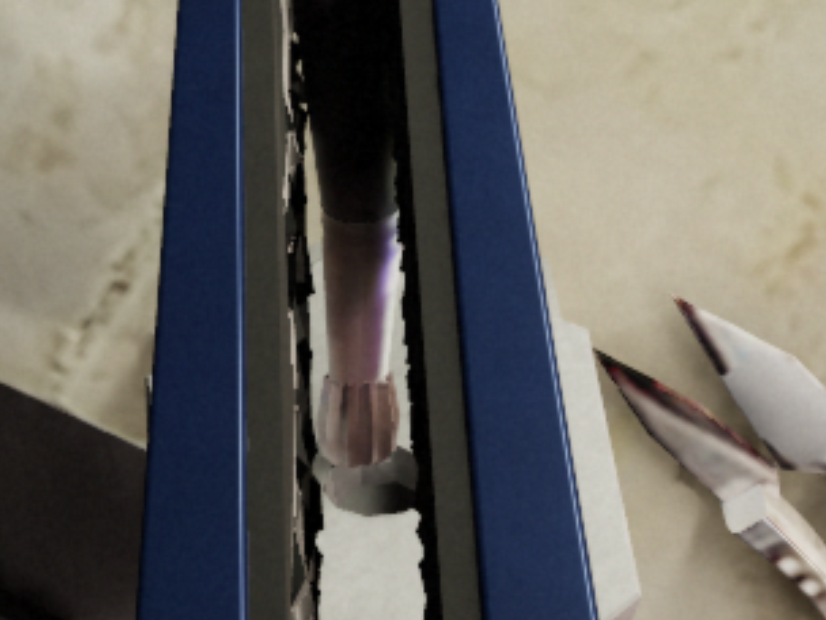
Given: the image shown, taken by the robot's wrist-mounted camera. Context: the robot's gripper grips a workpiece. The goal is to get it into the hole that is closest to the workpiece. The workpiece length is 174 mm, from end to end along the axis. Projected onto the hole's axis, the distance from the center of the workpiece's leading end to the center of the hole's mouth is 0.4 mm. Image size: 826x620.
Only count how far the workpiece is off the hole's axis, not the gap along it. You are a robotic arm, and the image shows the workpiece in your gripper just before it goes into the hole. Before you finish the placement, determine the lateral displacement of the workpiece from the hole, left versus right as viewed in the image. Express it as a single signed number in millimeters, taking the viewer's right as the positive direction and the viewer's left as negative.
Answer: -1.9 mm
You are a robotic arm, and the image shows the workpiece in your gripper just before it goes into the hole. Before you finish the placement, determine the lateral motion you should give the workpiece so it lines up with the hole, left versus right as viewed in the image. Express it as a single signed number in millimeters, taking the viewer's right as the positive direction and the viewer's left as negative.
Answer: +1.9 mm
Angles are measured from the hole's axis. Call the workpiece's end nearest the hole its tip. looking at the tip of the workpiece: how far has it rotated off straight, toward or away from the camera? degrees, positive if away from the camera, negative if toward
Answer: -10°
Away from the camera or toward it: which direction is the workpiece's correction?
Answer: Toward the camera.
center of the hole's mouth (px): (380, 479)
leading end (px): (359, 460)
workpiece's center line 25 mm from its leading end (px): (350, 325)
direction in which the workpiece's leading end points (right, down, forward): [0.07, 0.70, 0.71]
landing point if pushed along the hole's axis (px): (359, 461)
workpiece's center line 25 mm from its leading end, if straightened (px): (348, 371)
